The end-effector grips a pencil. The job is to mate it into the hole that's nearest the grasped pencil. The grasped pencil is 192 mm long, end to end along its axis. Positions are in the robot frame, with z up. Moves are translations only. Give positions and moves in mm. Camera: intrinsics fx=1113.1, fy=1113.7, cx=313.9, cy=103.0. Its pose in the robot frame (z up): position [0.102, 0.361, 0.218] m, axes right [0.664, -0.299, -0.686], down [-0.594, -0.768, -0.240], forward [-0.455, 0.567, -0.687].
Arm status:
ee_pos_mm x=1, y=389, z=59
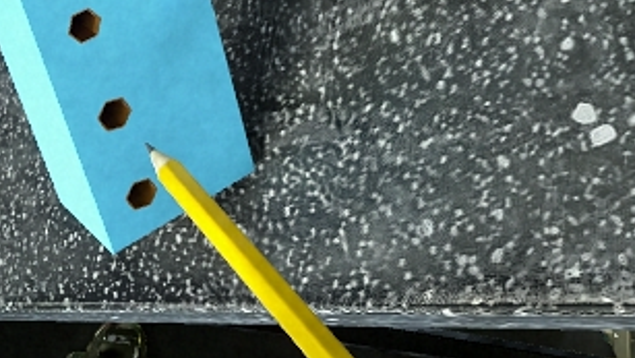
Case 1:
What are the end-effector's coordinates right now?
x=1, y=389, z=59

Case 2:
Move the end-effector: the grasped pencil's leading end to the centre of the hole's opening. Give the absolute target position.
x=-4, y=401, z=62
